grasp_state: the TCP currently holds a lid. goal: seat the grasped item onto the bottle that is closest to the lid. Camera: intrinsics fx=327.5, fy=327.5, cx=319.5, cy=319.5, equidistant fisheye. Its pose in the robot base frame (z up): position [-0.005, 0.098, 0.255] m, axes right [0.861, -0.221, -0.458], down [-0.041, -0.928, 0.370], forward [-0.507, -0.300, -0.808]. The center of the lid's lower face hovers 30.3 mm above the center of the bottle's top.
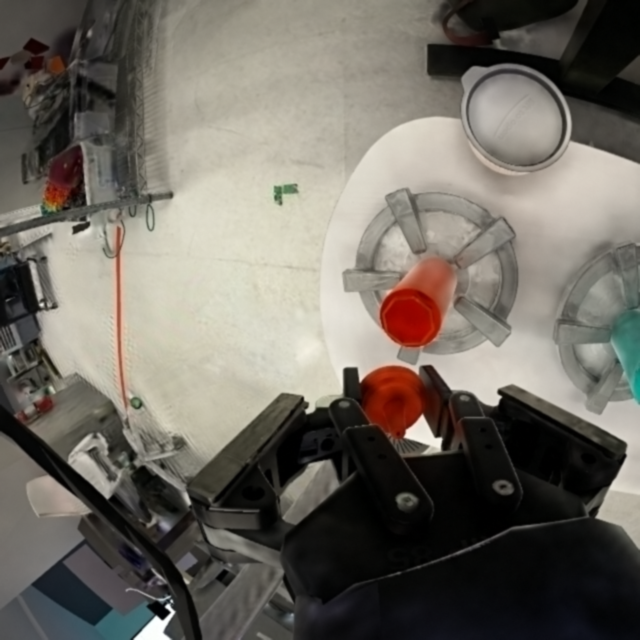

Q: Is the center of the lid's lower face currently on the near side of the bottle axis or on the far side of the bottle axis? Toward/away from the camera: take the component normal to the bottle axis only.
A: far side
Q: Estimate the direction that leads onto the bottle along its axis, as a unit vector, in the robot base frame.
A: [0.00, 0.00, -1.00]
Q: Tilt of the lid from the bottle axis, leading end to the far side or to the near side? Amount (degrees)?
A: 17° to the far side
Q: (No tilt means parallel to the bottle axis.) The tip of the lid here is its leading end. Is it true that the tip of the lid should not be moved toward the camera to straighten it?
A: No
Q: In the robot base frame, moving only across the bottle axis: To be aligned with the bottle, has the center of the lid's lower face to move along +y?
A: yes
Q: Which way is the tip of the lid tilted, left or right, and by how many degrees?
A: Left, 20 degrees
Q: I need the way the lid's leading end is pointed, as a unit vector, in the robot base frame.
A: [-0.44, -0.06, -0.90]
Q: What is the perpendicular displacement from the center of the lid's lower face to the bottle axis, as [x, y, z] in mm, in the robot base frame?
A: [4.8, 27.7, 0.0]
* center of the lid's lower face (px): [390, 397]
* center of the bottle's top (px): [408, 321]
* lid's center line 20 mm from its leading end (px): [397, 418]
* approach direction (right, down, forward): [0.46, -0.37, 0.81]
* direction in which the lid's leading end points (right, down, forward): [0.05, -0.26, 0.96]
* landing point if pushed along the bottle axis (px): [405, 367]
